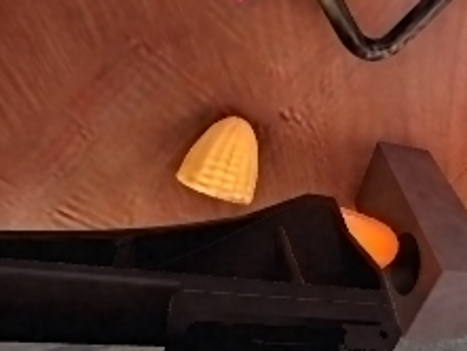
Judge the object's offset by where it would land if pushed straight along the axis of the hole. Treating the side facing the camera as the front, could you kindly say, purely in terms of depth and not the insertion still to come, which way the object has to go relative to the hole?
Toward the front
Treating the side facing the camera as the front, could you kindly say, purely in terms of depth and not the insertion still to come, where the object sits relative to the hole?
Behind it
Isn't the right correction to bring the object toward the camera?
Yes
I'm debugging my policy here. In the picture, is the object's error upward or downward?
Upward
